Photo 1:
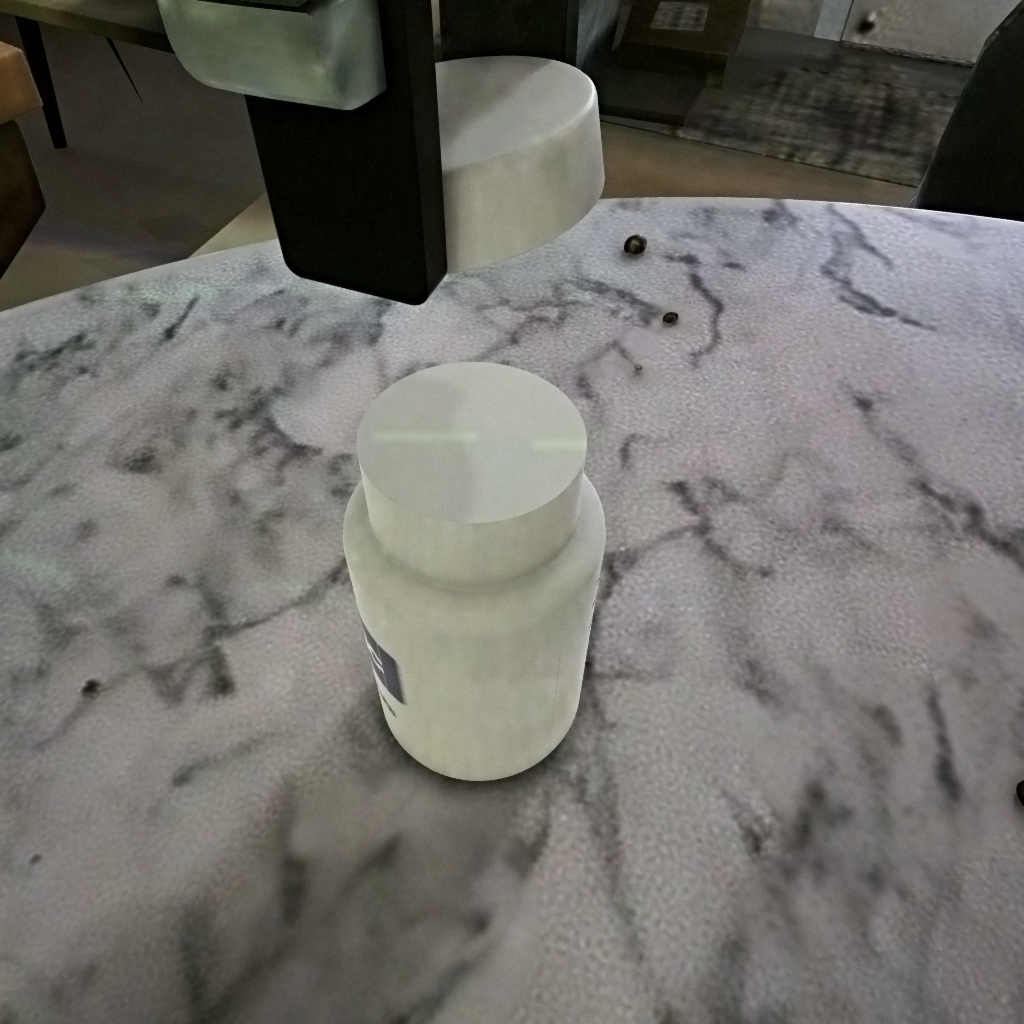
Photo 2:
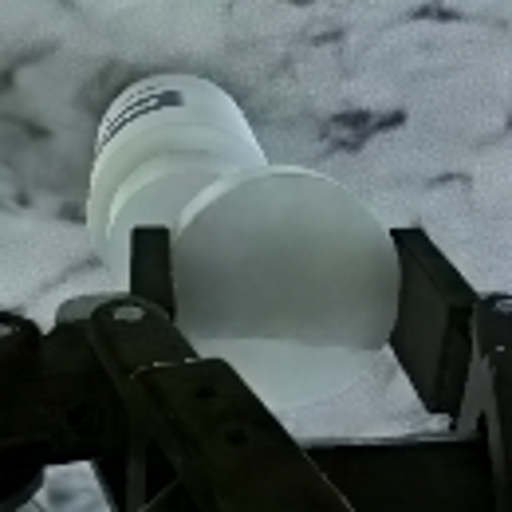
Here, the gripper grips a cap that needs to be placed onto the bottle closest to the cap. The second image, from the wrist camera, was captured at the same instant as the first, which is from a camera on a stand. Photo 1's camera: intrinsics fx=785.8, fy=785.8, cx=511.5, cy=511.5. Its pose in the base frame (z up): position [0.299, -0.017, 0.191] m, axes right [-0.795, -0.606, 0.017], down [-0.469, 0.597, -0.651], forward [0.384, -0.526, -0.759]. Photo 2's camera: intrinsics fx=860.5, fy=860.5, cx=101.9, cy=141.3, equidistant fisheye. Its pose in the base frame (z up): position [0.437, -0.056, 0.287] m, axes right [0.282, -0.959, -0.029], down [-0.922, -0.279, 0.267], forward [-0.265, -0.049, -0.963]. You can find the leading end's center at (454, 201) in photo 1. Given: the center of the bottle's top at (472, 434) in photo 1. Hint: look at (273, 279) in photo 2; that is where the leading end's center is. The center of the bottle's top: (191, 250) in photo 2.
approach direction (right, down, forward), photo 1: [-0.02, 0.65, 0.76]

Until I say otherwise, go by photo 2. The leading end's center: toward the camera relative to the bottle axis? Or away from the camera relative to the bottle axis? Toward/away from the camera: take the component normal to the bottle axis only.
toward

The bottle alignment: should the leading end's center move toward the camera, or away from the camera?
away

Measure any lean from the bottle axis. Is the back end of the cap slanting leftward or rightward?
It slants rightward.
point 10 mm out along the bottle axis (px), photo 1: (471, 390)

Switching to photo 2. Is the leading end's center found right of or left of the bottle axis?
right

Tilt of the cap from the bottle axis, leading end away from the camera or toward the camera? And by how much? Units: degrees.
away, 10°

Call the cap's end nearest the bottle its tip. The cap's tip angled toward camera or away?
away
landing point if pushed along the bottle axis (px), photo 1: (461, 375)
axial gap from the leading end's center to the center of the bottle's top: 34.7 mm

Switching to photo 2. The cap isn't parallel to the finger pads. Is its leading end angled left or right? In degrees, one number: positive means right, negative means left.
0
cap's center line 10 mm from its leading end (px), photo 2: (281, 292)
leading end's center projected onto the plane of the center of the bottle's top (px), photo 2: (250, 219)
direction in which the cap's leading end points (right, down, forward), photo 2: [0.03, -0.09, 1.00]
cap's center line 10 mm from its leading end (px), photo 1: (440, 135)
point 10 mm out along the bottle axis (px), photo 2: (194, 267)

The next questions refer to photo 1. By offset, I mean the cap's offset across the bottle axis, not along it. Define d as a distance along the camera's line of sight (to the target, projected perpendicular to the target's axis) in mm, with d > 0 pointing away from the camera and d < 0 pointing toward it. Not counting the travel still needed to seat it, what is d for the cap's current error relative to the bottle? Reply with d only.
16.2

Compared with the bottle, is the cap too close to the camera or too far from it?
Too far

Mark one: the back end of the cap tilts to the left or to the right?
left

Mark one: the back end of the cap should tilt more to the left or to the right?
right
